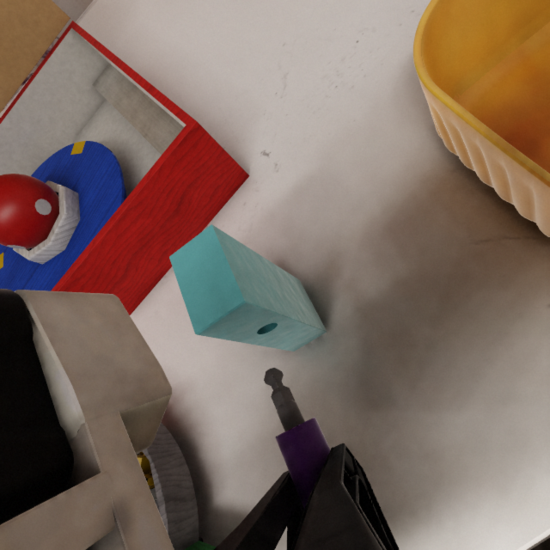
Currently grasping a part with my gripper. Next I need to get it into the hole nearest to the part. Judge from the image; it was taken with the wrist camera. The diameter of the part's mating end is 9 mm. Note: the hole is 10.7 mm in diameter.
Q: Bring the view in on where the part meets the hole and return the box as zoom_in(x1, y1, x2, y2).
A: zoom_in(160, 290, 320, 450)
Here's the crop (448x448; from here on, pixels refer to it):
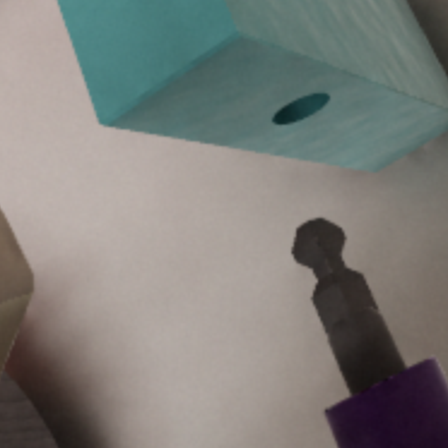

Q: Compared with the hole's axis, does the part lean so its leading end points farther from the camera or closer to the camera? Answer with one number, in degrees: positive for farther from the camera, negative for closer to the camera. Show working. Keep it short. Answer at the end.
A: If it were straight, the part would be seen about 77° from end-on
It's seen about 80° from end-on
Its tail end leans 80 - 77 = 3° farther from the camera, so its leading end points closer to the camera
So: -3

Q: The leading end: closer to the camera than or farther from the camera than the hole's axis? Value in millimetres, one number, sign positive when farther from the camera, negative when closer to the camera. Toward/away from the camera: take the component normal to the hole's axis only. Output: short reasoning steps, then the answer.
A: Leading end at (308, 222), hole at (301, 109)
Gap along the axis ≈ 20.2 mm
Pushed straight in, it lands at (260, 108)
Its miss has a component of 16.9 px closer to the camera
Scale that way ≈ 2.01 px/mm
Offset = 16.9 / 2.01 = 8.4 mm
So: -8.4

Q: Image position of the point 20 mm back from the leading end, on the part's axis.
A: (364, 348)

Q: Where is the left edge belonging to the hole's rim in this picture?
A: (272, 121)

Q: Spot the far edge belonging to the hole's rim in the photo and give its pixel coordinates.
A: (304, 118)

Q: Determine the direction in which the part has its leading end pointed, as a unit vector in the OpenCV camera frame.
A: [-0.41, -0.82, 0.39]

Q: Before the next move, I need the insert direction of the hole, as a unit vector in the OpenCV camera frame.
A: [-0.40, -0.80, 0.45]

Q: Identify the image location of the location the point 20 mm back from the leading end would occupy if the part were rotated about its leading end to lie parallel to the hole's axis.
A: (363, 348)

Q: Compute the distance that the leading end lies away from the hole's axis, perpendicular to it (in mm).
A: 10.4
